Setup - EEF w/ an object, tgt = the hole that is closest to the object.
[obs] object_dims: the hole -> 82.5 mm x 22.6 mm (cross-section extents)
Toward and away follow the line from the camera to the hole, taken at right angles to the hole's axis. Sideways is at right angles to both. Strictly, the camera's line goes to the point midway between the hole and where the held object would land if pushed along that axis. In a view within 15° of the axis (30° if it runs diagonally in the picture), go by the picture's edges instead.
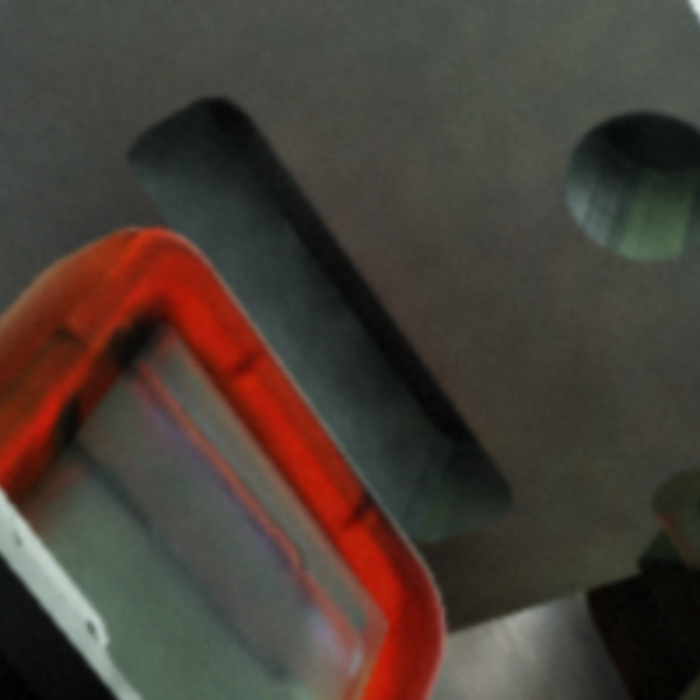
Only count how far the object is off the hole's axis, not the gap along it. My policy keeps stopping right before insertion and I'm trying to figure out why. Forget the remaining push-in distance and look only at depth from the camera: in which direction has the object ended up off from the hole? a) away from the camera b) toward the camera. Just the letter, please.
a

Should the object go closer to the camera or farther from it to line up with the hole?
Closer

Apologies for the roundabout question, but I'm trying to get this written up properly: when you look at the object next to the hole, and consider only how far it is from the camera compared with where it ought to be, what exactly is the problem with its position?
It's too far from the camera
